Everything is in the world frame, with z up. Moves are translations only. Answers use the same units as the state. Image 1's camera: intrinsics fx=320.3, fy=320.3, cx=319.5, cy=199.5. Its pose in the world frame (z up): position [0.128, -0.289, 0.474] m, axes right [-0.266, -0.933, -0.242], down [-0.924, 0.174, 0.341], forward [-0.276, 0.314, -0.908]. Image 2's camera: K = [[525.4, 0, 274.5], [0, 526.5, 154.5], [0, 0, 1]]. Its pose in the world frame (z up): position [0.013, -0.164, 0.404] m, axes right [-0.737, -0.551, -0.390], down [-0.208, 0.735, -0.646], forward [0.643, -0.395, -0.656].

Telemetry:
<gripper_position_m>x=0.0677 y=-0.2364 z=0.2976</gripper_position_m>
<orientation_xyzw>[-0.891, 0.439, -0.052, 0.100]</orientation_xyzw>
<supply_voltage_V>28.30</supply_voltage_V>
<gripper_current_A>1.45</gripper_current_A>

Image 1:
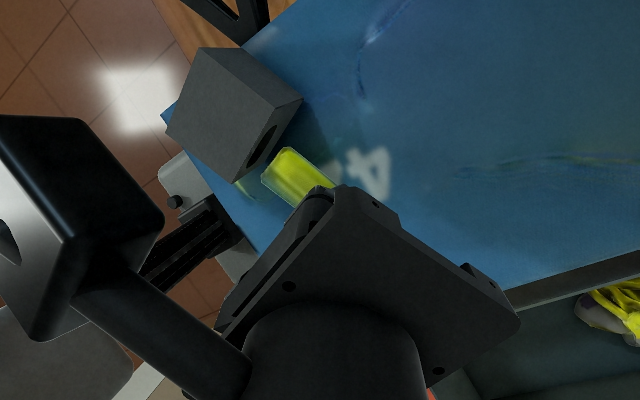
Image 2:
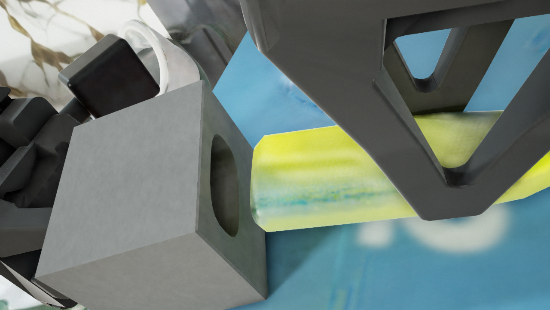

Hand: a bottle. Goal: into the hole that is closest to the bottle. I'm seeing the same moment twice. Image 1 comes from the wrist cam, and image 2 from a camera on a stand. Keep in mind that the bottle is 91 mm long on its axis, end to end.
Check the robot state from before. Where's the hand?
x=0.0677 y=-0.2364 z=0.2976
